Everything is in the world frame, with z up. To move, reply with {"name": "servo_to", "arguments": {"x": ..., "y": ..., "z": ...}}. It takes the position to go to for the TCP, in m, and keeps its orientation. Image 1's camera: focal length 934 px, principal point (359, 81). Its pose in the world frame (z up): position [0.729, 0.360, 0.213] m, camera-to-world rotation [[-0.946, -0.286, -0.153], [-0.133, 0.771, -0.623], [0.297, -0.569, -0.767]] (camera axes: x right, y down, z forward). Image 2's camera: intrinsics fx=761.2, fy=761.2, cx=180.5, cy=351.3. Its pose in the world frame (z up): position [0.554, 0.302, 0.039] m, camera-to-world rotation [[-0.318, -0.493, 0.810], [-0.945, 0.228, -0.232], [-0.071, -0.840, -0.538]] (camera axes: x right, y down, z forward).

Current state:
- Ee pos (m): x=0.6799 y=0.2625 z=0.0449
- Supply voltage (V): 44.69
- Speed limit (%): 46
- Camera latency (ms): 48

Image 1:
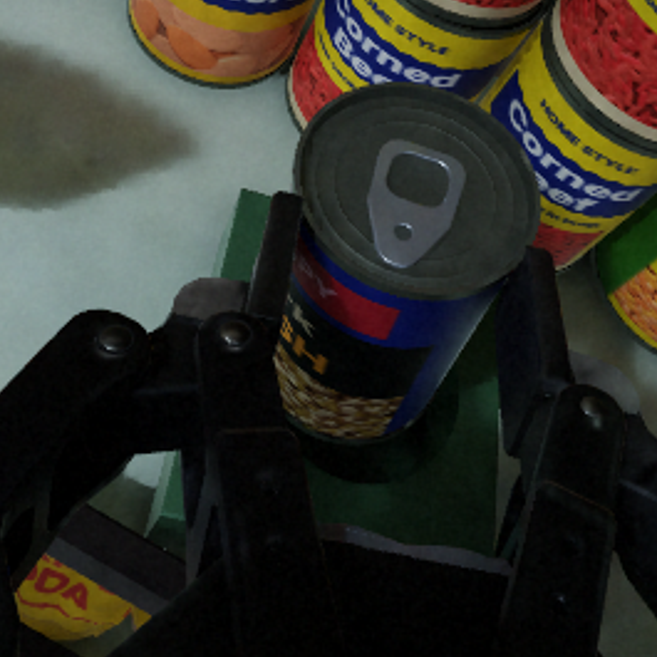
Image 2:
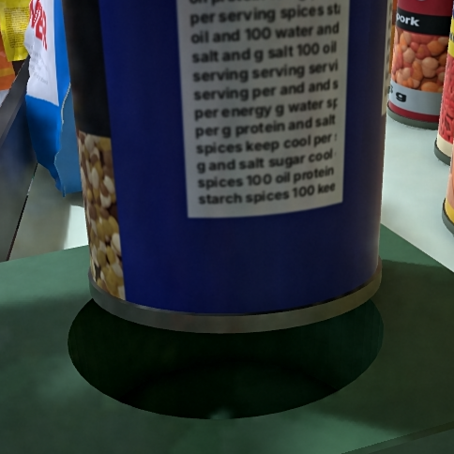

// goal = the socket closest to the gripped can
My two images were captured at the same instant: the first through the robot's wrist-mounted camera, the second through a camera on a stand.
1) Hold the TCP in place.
{"name": "servo_to", "arguments": {"x": 0.6799, "y": 0.2625, "z": 0.0449}}
